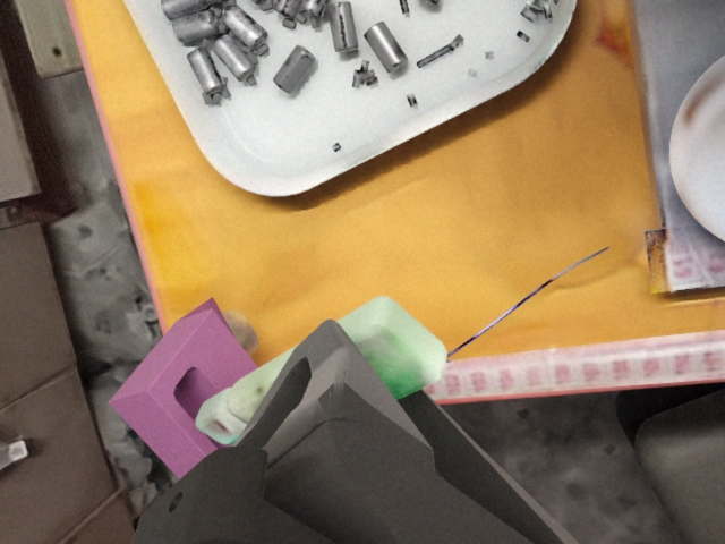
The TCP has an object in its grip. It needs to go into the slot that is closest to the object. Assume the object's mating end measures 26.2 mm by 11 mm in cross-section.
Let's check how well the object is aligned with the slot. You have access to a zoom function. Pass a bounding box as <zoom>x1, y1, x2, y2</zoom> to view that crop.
<zoom>90, 104, 530, 544</zoom>
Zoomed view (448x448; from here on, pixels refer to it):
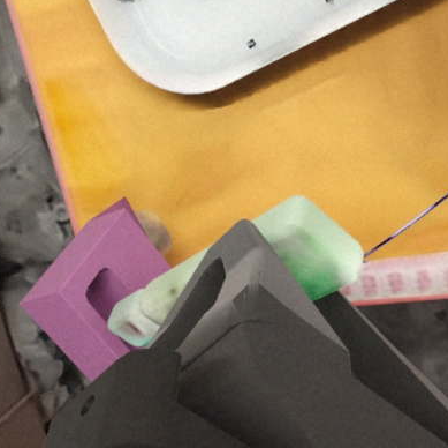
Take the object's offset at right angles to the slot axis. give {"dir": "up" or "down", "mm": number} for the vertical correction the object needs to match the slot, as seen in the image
{"dir": "up", "mm": 8.7}
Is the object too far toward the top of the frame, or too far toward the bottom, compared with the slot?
Too far toward the bottom
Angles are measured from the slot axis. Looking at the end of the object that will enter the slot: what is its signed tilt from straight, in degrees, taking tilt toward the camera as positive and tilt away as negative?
-6°
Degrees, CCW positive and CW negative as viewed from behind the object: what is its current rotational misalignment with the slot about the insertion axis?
9°
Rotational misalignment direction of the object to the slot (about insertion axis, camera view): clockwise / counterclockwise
counterclockwise
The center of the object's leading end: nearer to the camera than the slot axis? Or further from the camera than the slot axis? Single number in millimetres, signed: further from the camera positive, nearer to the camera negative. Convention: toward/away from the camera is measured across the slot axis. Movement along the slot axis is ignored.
-1.3
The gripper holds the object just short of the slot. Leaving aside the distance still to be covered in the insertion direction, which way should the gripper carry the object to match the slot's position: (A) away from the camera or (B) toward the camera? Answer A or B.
A
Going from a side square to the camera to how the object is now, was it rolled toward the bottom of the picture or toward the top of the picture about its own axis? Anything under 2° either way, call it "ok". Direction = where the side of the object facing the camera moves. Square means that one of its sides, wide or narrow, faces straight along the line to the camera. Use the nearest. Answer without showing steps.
down
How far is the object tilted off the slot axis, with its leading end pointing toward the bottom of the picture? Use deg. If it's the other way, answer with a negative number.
10
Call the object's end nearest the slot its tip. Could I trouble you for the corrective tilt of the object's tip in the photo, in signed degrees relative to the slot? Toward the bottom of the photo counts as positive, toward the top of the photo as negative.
-10°
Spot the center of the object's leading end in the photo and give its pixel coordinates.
(139, 336)
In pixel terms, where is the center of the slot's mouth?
(122, 311)
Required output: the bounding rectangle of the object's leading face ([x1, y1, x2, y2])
[105, 305, 171, 366]
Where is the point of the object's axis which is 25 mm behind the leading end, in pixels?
(186, 310)
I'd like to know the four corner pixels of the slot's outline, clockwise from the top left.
(106, 262), (159, 326), (139, 361), (81, 295)
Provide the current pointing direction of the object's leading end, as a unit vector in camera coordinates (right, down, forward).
[-0.69, 0.44, 0.58]
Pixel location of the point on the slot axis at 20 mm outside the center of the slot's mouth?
(166, 300)
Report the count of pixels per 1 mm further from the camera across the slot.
2.3
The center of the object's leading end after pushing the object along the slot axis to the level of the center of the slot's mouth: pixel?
(124, 339)
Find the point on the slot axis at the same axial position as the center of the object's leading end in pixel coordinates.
(136, 308)
